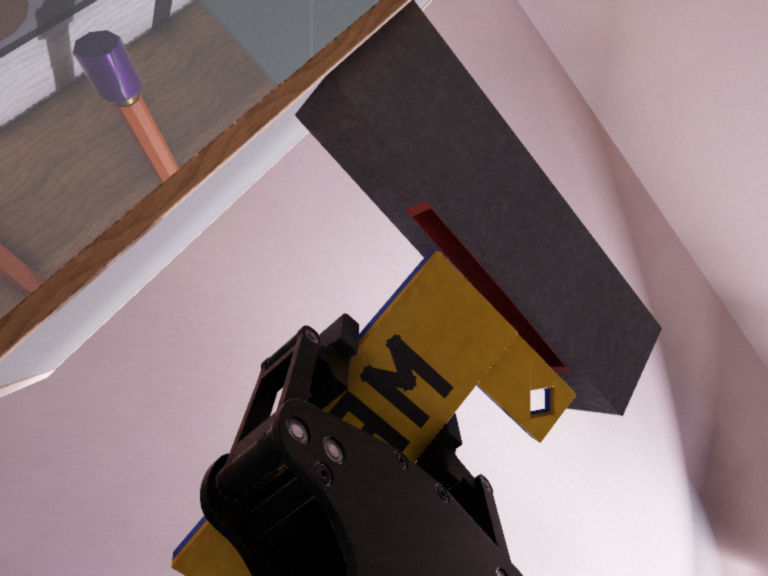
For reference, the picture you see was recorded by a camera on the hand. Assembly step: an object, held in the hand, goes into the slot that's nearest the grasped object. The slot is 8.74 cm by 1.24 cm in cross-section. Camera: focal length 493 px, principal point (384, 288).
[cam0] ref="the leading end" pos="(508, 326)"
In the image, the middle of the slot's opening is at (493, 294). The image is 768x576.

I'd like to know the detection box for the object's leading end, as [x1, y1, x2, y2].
[430, 250, 576, 393]
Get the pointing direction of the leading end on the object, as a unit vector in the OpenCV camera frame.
[0.64, -0.75, 0.15]
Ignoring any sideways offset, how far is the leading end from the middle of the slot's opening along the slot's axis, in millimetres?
10.2 mm
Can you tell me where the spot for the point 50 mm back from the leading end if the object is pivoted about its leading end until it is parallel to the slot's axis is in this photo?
(438, 440)
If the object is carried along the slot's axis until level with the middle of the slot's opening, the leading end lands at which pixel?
(520, 306)
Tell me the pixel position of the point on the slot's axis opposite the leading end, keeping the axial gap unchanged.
(480, 314)
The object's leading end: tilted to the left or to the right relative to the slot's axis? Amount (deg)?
Right, 6°
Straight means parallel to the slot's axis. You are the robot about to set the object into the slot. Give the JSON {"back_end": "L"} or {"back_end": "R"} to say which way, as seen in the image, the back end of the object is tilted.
{"back_end": "L"}
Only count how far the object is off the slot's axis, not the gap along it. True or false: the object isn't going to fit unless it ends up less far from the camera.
False
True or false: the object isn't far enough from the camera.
True
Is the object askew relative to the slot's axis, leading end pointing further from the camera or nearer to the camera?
Nearer
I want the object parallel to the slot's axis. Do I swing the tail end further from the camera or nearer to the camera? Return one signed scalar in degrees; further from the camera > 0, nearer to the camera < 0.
-14
